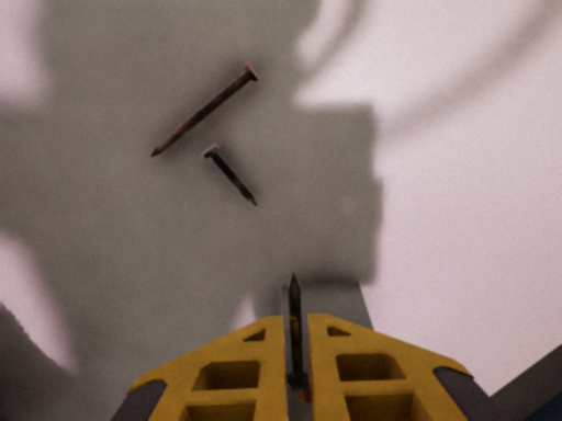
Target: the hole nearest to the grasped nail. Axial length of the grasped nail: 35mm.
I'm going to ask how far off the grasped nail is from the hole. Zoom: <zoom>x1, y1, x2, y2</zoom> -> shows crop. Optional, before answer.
<zoom>180, 221, 380, 421</zoom>
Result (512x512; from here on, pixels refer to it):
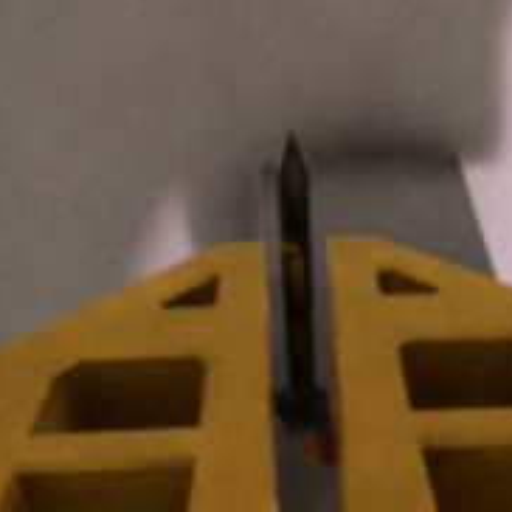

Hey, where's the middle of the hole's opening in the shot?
(330, 437)

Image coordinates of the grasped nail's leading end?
(302, 414)

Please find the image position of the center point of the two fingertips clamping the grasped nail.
(297, 270)

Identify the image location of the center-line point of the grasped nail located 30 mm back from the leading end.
(292, 176)

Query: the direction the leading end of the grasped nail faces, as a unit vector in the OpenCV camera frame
[0.05, 0.90, 0.44]

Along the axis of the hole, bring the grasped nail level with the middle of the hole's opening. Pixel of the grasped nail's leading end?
(305, 454)

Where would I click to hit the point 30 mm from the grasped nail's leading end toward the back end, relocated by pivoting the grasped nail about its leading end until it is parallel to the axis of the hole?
(285, 169)

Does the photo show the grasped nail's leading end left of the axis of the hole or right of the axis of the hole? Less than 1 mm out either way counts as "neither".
Left

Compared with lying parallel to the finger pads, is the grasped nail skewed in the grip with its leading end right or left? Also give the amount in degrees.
Right, 0.1°

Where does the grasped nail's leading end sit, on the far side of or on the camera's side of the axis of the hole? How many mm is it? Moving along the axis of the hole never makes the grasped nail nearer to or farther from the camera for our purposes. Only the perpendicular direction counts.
Camera's side, 2 mm

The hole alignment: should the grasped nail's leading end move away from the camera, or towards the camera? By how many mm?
Away, 2 mm

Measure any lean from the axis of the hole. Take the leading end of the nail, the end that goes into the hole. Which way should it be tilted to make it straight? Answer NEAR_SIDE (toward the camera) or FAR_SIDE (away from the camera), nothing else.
NEAR_SIDE

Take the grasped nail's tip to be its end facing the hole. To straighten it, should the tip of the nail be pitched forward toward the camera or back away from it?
The tip should be pitched forward toward the camera.
